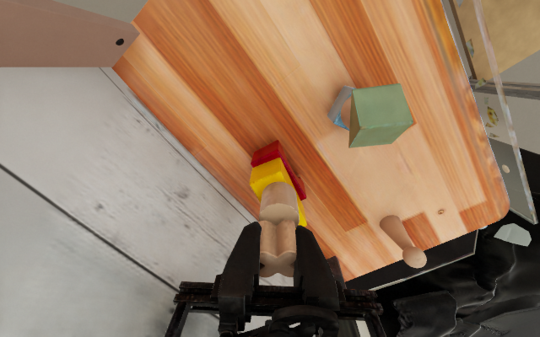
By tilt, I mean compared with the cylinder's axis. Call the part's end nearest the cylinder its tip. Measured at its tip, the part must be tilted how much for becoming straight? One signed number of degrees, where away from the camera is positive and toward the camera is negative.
+5°

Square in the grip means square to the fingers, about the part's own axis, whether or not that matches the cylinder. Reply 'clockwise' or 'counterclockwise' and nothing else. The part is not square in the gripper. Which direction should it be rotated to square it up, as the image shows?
clockwise

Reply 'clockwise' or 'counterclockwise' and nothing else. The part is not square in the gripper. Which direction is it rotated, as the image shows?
counterclockwise

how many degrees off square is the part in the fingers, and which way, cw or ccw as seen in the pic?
7° ccw

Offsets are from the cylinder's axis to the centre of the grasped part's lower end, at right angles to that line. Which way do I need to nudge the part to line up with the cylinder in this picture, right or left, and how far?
Right, 1.6 mm

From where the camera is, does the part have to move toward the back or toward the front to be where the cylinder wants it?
front

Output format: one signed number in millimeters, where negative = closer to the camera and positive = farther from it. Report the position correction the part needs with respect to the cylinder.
-10.6
